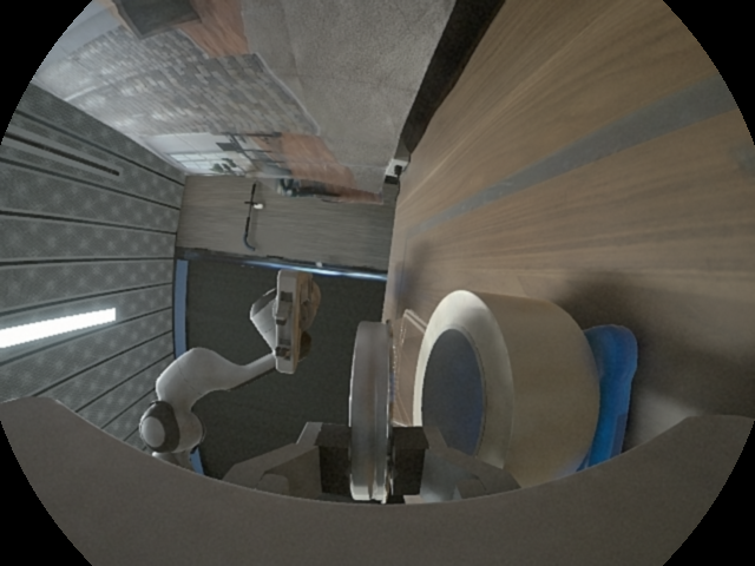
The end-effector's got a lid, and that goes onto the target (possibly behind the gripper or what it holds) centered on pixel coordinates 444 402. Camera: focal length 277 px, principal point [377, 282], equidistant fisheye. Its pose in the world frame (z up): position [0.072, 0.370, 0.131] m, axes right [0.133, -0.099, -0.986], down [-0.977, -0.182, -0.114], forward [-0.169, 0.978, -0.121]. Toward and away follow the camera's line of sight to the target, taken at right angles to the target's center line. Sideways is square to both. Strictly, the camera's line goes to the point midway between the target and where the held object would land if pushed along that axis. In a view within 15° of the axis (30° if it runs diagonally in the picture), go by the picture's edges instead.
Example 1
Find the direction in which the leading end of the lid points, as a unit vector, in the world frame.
[0.09, -0.10, -0.99]

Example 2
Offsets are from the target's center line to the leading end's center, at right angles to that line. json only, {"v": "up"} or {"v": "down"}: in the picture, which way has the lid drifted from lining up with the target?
{"v": "down"}

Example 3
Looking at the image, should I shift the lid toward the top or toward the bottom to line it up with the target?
Shift it toward the top of the image.

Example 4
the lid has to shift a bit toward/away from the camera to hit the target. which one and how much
away, 6.0 mm

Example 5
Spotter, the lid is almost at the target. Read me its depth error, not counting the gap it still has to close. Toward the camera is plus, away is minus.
+6.0 mm

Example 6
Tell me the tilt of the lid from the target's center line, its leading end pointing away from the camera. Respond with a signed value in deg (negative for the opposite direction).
-7.6

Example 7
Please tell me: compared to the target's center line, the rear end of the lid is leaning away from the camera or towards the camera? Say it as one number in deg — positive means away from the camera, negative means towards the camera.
7.6
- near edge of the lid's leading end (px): [395, 414]
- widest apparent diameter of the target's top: 226 px
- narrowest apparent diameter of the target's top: 98 px
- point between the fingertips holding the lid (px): [371, 441]
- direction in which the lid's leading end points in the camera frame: [1.00, 0.04, 0.01]
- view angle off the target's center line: 67.5°
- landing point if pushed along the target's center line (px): [448, 411]
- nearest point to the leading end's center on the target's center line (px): [385, 402]
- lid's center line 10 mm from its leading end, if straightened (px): [365, 410]
